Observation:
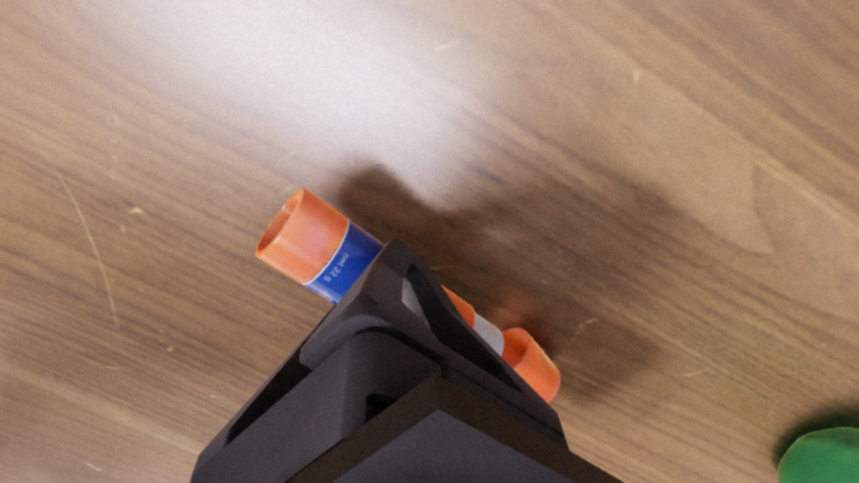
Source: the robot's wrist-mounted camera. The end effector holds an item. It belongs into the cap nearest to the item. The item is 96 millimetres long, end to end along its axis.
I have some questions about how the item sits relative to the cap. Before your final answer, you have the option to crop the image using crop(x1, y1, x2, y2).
crop(260, 100, 610, 450)
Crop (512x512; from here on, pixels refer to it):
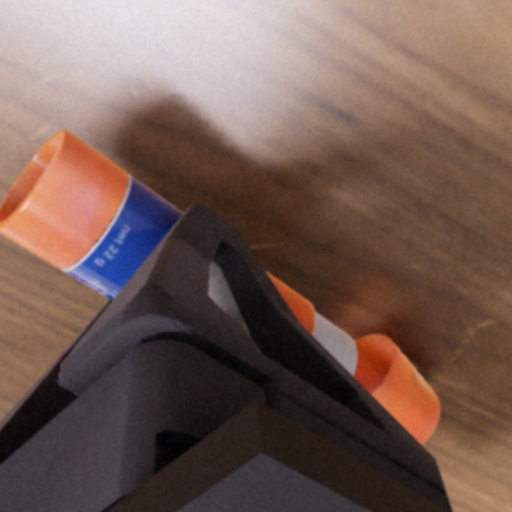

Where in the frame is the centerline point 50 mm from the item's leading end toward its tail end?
[188, 282]

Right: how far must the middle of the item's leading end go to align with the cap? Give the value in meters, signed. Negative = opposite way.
+0.0069

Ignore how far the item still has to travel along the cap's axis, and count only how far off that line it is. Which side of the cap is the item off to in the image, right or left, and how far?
Left, 6.9 mm

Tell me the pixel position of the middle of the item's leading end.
[324, 371]

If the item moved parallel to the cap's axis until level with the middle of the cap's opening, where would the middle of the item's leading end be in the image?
[347, 396]

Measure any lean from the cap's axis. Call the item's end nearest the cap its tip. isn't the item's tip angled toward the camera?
no

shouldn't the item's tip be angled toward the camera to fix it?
yes

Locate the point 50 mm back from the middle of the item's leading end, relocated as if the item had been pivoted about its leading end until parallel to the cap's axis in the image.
[208, 246]

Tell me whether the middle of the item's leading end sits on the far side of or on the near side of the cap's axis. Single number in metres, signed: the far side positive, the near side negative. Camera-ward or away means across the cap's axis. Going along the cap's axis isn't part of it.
-0.0069

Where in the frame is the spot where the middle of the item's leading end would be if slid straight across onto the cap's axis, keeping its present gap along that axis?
[333, 344]

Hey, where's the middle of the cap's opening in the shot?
[356, 369]

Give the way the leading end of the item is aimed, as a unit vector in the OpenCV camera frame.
[0.72, 0.54, 0.42]

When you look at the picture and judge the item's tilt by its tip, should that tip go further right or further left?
The tip should go further left.
